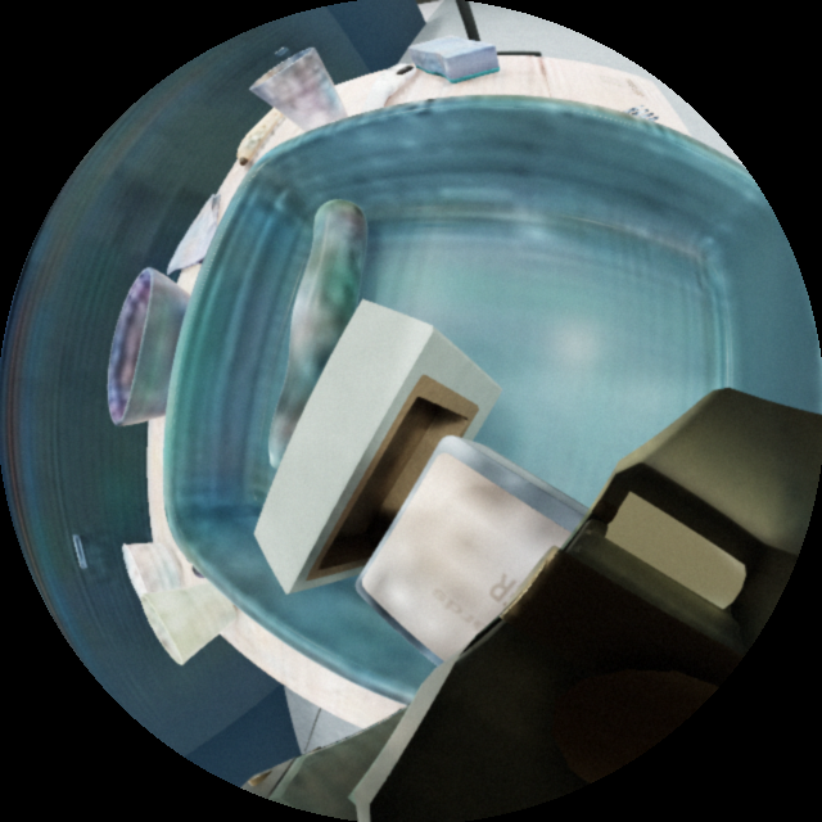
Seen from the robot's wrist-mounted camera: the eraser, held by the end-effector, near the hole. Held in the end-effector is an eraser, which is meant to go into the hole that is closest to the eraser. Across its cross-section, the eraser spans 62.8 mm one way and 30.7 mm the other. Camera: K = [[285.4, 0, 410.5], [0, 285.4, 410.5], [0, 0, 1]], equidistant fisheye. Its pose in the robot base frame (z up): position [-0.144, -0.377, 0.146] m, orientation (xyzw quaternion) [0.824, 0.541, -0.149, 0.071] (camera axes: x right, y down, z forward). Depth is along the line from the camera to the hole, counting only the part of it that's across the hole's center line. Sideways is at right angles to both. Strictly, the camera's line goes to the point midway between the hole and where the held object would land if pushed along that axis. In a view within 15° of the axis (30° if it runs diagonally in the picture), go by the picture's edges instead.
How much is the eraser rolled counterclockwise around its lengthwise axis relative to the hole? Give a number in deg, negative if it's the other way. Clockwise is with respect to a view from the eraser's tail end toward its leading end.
-1

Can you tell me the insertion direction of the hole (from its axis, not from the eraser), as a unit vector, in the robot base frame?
[-0.78, -0.55, -0.31]

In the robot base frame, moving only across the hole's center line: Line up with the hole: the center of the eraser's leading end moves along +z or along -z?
+z

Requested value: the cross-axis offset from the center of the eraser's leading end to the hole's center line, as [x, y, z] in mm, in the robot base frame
[-3.0, 0.9, 6.1]

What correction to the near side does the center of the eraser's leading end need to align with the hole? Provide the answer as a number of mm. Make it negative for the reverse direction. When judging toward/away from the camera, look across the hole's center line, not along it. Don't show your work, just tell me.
7

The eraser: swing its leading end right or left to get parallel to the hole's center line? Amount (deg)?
Right, 4°

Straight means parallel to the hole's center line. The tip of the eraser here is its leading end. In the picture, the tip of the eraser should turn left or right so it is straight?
right

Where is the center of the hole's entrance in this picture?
[394, 496]

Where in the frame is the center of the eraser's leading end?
[417, 515]

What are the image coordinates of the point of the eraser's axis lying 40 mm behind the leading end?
[512, 586]

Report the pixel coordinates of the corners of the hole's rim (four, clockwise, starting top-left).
[416, 395], [469, 418], [382, 553], [316, 570]

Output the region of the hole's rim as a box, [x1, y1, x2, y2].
[316, 395, 469, 570]

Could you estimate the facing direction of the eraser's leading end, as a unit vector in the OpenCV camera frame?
[-0.71, -0.44, 0.55]

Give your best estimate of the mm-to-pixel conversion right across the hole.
3.0

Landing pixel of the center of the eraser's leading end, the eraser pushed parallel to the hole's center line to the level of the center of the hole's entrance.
[402, 500]

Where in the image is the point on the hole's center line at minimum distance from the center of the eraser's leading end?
[410, 511]
